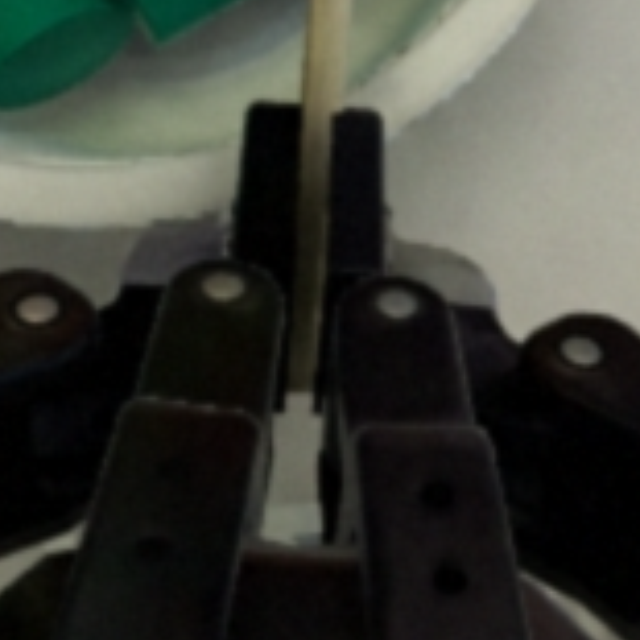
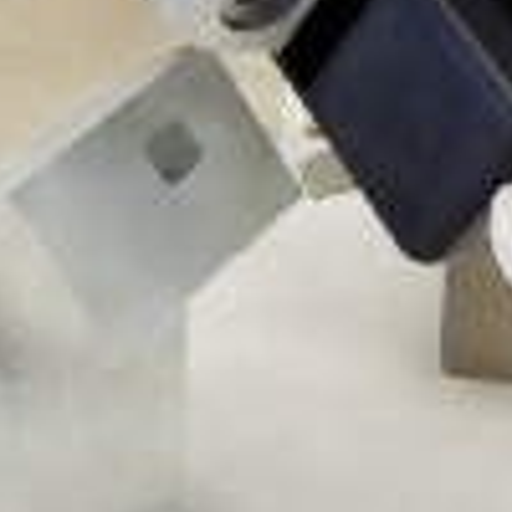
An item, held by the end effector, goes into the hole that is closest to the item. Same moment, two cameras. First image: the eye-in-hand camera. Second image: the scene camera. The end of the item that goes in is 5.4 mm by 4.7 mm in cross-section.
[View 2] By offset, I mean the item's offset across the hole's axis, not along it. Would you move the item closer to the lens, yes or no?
Yes

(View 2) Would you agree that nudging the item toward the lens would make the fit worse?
No

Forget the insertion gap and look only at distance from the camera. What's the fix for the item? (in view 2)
Move it toward the camera.

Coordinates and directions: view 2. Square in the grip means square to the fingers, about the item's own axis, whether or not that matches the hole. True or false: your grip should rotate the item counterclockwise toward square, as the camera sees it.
False

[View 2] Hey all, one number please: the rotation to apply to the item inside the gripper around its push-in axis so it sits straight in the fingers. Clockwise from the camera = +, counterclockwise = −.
12.1°

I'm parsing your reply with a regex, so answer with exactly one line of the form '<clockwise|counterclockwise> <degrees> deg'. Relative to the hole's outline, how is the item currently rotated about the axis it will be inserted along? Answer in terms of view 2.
clockwise 12.1 deg

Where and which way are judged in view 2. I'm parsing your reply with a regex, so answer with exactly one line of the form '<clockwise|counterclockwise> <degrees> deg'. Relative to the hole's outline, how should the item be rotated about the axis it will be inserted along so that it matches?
counterclockwise 12.1 deg

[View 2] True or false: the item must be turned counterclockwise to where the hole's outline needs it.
True

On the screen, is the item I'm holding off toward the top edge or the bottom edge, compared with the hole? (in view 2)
bottom
